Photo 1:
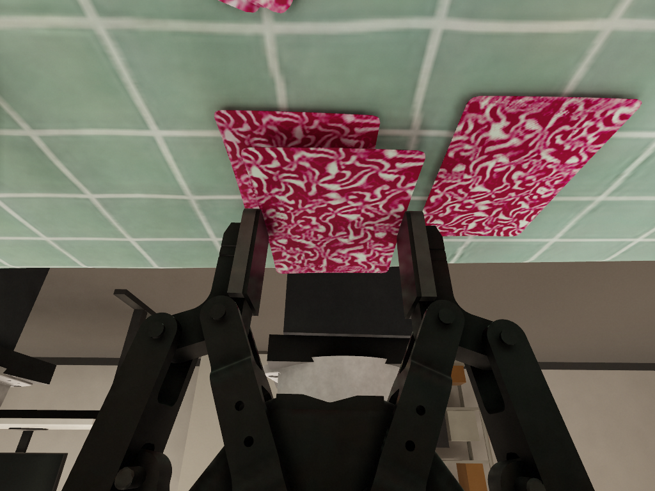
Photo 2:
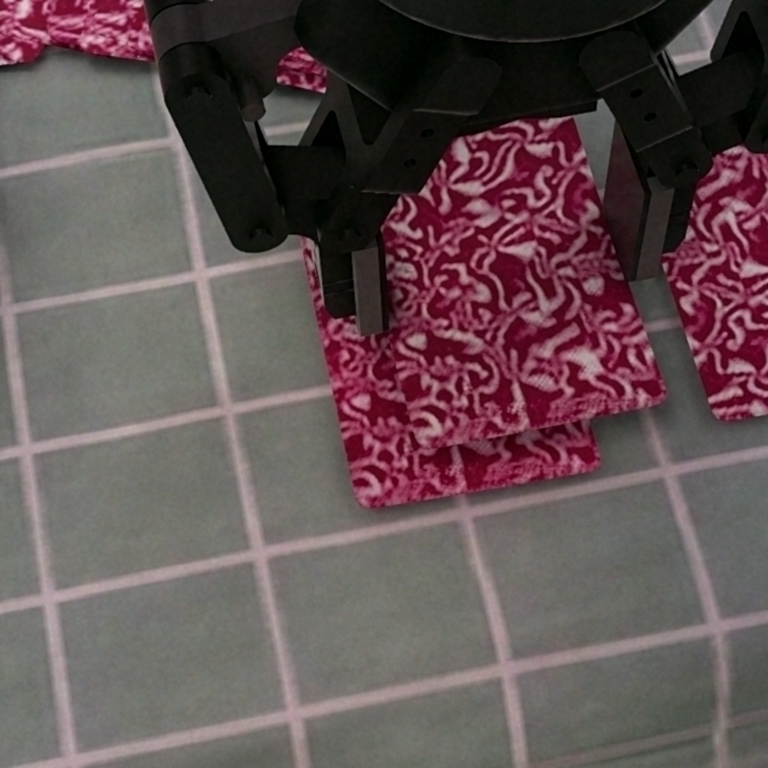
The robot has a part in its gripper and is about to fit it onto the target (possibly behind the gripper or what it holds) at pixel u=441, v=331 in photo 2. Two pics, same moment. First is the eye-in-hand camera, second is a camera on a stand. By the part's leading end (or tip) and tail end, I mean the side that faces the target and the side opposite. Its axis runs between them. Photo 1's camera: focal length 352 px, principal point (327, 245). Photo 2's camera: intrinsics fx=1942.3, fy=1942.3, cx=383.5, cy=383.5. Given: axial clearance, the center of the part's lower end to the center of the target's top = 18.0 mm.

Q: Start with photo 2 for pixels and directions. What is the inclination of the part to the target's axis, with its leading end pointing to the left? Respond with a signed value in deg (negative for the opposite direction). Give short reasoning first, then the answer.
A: Leading end at (496, 270)
10 mm back along its center line: (498, 246)
If it were straight, that would be at (498, 246)
The difference has a component of 0.4 px to the left
At about 4.45 px/mm, that's 0.4 / 4.45 = 0.1 mm
Its tail end leans asin(0.1 / 10) = 1° that way, so its leading end points to the right
Answer: -1

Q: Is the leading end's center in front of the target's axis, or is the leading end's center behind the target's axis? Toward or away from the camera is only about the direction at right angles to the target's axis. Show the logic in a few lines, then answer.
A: Photo 2: leading end at (496, 270), target at (441, 331)
Photo 1: leading end at (332, 221), target at (303, 190)
Let g be the gap along the axis, d the offset away from photo 2's camera, and s the offset to the right in photo 2
s ≈ 11.7 mm
In photo 2 it looks 14.5 mm out along the axis: 0.51 g + 0.86 d - 0.02 s = 14.5
In photo 1 it looks 11.6 mm out along the axis: 0.79 g - 0.61 d + 0.13 s = 11.6
Solving: g = 17.8 mm, d = 6.6 mm
Answer: behind
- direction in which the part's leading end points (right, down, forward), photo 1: [0.02, -0.87, 0.50]
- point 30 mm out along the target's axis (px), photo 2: (445, 262)
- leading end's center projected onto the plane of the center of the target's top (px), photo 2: (492, 311)
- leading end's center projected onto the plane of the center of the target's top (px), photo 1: (332, 187)

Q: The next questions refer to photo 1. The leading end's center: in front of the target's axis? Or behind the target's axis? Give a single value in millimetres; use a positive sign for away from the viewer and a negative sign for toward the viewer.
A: -3.3

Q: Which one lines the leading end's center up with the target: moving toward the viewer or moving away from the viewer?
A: away
